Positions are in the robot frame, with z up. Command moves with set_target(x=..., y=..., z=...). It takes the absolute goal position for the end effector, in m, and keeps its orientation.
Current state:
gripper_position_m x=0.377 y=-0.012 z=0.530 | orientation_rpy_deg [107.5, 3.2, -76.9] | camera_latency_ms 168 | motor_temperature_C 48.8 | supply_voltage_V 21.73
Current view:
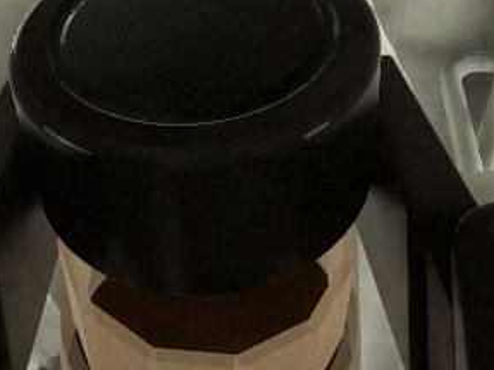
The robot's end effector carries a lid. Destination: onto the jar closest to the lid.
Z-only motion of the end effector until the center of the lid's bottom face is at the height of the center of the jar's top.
set_target(x=0.377, y=-0.012, z=0.525)
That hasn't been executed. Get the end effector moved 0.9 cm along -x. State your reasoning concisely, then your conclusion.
Now at x=0.377 y=-0.012 z=0.530
Move by x=-0.009 y=0.000 z=0.000
x: 0.377 - 0.009 = 0.368
y: -0.012 + 0.000 = -0.012
z: 0.530 + 0.000 = 0.530
Final answer: set_target(x=0.368, y=-0.012, z=0.530)
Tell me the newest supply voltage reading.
21.73 V
